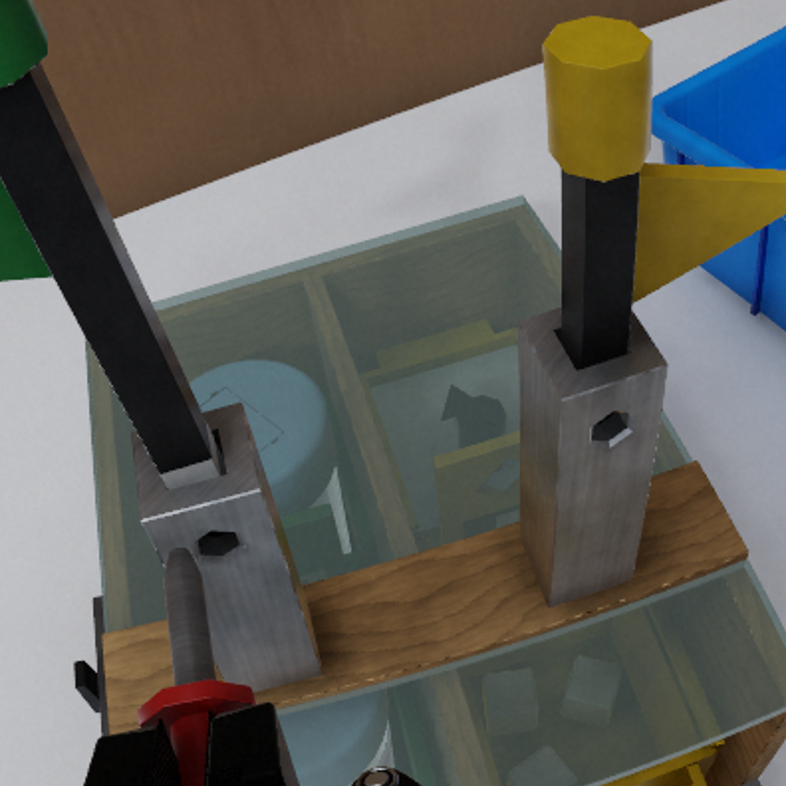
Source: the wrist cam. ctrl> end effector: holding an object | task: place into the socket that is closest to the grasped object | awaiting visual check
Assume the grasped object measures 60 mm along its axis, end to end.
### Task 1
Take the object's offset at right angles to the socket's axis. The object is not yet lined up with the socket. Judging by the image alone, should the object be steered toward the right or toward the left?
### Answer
Toward the right

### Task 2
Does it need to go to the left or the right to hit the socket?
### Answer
right

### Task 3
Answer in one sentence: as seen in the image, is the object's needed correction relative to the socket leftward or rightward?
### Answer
Its needed correction is rightward.

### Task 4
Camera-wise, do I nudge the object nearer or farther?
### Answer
farther

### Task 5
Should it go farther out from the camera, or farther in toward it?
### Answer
Farther out from the camera, 9 mm.
